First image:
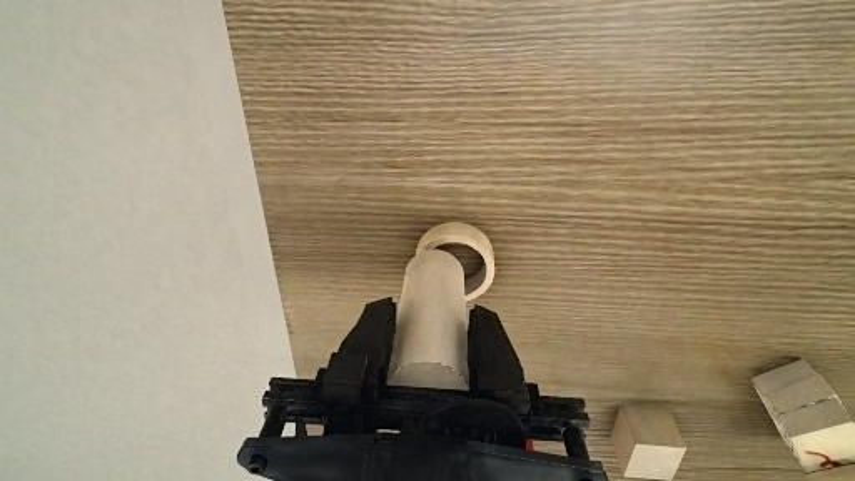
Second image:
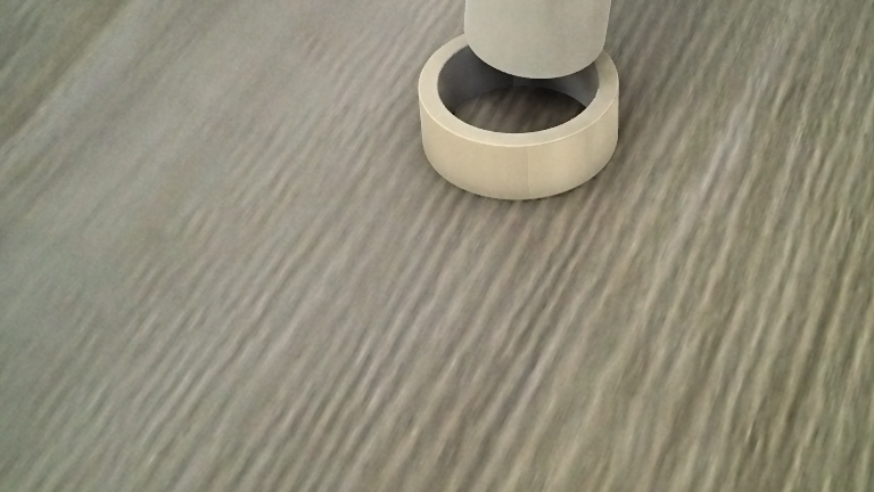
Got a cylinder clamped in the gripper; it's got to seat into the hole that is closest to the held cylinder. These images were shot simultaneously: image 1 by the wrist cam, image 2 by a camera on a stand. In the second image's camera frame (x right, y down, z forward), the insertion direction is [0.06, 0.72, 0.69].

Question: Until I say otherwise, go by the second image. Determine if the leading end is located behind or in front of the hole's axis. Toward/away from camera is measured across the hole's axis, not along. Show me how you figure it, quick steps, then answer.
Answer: The second image: leading end at (534, 32), hole at (517, 80)
The first image: leading end at (434, 275), hole at (454, 270)
Let g be the gap along the axis, d the offset away from the second image's camera, and s the offset to the right in the second image
s ≈ 3.7 mm
In the second image it looks 9.7 mm out along the axis: 0.79 g + 0.62 d = 9.7
In the first image it looks -9.7 mm across the axis (right is positive): -0.93 d - 0.37 s = -9.7
Solving: g = 5.2 mm, d = 9.0 mm
Answer: behind

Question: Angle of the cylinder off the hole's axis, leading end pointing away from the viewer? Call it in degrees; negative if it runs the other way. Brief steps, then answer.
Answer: If it were straight, the cylinder would be seen about 54° from end-on
It's seen about 50° from end-on
Its back end leans 54 - 50 = 4° toward the viewer, so its leading end points away from the viewer
Answer: 4

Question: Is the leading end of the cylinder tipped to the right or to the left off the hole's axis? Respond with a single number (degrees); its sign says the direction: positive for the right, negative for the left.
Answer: -6
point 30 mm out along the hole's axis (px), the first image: (453, 306)
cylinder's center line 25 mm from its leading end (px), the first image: (433, 300)
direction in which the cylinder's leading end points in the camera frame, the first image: [0.04, -0.38, 0.92]
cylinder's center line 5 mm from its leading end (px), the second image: (536, 13)
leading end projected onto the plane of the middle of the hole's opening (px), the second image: (535, 53)
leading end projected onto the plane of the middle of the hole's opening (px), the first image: (435, 270)

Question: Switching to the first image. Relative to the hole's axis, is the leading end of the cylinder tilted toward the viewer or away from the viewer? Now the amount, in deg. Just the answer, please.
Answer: 7° away

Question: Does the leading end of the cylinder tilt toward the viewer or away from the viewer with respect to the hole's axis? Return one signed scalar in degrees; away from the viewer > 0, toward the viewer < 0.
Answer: 7

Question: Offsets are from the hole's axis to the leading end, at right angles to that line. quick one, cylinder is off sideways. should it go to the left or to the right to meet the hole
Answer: to the right

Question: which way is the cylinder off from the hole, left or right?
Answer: left
